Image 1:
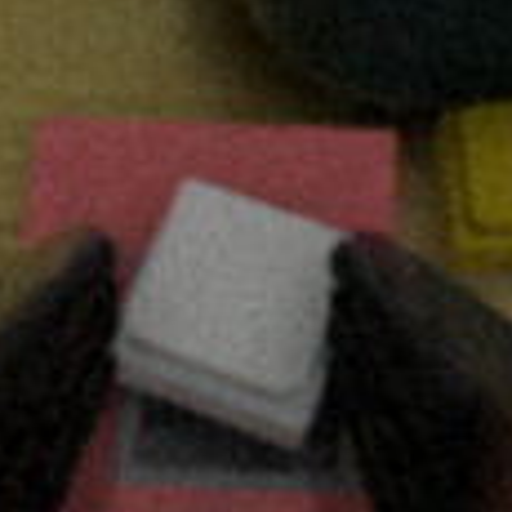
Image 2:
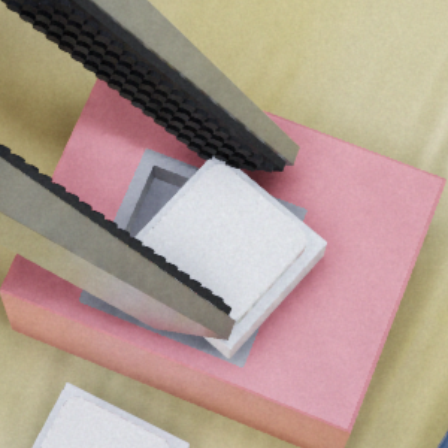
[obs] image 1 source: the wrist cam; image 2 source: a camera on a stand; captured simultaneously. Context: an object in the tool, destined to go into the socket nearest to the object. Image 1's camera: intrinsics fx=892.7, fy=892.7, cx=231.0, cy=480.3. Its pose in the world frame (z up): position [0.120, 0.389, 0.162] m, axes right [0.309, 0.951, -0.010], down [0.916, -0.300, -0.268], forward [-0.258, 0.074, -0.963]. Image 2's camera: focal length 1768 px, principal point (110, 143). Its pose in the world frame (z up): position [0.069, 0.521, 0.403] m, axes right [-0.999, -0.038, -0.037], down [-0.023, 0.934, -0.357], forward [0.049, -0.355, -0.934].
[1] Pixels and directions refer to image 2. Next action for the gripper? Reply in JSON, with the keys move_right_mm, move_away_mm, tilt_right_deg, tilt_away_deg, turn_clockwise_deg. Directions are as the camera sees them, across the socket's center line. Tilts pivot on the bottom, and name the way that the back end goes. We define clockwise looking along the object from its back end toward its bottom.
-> {"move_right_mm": -6.4, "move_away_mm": 1.3, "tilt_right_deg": 0, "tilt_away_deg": 1, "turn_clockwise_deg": -20}
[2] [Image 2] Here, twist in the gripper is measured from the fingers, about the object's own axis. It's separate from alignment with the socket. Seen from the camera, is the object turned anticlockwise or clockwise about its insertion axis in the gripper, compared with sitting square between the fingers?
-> Clockwise
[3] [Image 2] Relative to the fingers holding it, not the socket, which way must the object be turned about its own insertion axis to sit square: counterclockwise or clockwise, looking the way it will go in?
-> Counterclockwise
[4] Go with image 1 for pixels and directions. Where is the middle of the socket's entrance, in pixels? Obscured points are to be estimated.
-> (244, 370)
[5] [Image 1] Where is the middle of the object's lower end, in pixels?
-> (240, 327)
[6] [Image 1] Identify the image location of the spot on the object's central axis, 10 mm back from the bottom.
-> (241, 297)
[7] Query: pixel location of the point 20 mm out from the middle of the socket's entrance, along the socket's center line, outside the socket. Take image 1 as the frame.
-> (244, 312)
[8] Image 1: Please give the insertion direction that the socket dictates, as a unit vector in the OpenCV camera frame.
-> [0.01, 0.27, 0.96]
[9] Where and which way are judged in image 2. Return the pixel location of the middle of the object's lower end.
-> (222, 260)
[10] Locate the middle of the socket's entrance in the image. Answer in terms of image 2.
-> (193, 255)
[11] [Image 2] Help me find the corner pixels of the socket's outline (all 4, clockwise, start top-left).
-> (153, 164), (289, 217), (235, 349), (96, 293)
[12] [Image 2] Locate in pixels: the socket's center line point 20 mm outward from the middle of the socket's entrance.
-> (194, 226)
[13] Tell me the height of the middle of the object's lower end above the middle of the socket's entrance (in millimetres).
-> 1.7 mm
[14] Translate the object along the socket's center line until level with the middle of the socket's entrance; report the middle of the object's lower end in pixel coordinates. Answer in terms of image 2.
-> (222, 262)
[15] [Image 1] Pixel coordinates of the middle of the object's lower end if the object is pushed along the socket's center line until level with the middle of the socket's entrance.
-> (240, 331)
